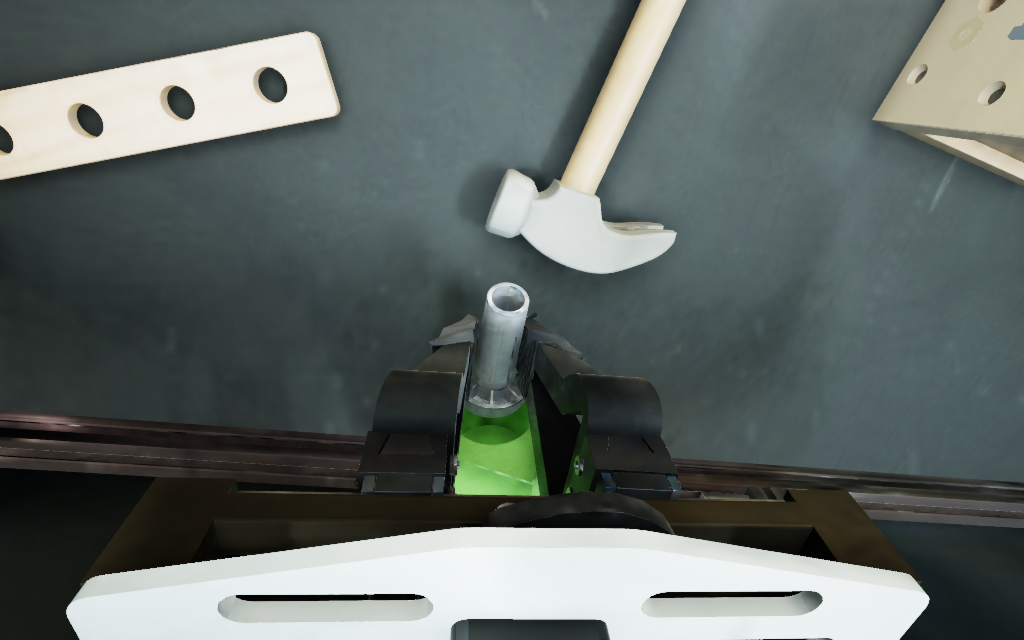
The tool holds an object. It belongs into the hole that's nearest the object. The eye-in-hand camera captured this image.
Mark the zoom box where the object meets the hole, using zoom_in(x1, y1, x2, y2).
zoom_in(340, 210, 610, 480)
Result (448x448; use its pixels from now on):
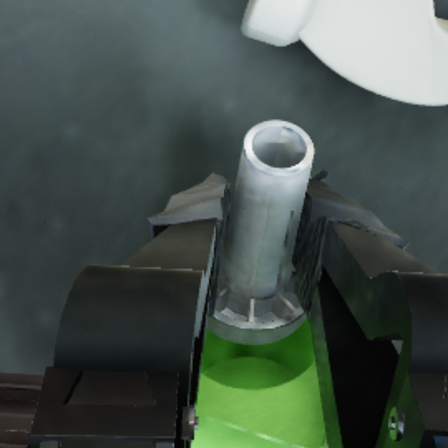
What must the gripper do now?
Swing the object's rear end 5° to the left and 12° further from the camera, pivoting on its leading end. Move the object 0.9 mm to the right and 9.9 mm nearer to the camera. Then push it straight in.
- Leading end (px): [249, 288]
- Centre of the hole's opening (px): [251, 329]
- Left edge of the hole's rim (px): [179, 326]
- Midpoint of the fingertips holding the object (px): [257, 194]
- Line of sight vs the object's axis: 30°
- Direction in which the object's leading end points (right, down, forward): [-0.14, 0.60, 0.79]
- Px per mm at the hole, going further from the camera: 3.3
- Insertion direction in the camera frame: [-0.05, 0.76, 0.65]
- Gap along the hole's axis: 3.4 mm
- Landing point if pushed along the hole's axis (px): [249, 297]
